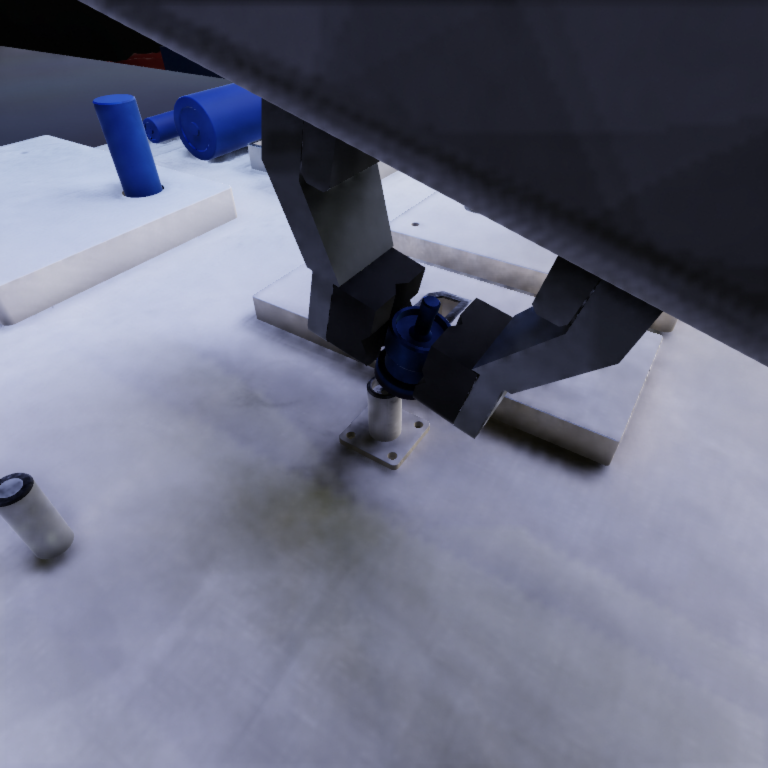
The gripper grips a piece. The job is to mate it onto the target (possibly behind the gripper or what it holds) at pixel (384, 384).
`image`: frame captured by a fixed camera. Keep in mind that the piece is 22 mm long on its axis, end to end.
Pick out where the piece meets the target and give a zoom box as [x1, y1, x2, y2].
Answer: [310, 280, 510, 480]
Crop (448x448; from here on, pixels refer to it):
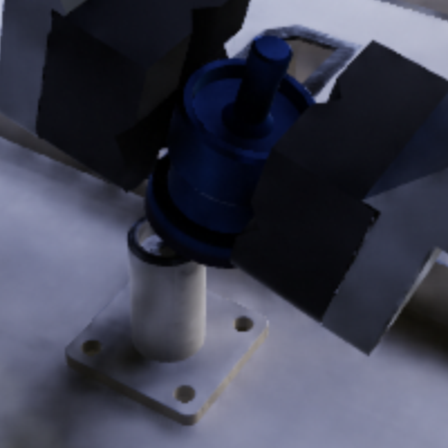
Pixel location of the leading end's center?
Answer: (214, 213)
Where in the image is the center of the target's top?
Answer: (167, 235)
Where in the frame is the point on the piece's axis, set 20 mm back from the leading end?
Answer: (267, 63)
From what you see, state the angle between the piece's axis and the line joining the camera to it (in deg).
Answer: 42.0°
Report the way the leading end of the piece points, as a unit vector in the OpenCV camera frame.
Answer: [-0.19, 0.62, 0.76]
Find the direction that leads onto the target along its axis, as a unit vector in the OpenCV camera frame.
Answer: [0.01, 0.75, 0.66]
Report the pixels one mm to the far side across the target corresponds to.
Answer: 6.4
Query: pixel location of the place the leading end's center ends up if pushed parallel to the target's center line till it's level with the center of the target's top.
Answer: (213, 261)
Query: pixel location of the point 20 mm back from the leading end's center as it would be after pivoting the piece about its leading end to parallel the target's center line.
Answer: (219, 36)
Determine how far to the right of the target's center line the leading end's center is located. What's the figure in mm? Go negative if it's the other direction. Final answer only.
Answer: 5
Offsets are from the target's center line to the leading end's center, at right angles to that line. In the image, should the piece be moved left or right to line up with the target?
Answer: Left
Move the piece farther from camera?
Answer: Yes
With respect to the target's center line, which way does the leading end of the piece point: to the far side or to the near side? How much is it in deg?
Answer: far side, 9.2°
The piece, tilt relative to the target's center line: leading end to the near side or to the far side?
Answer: far side
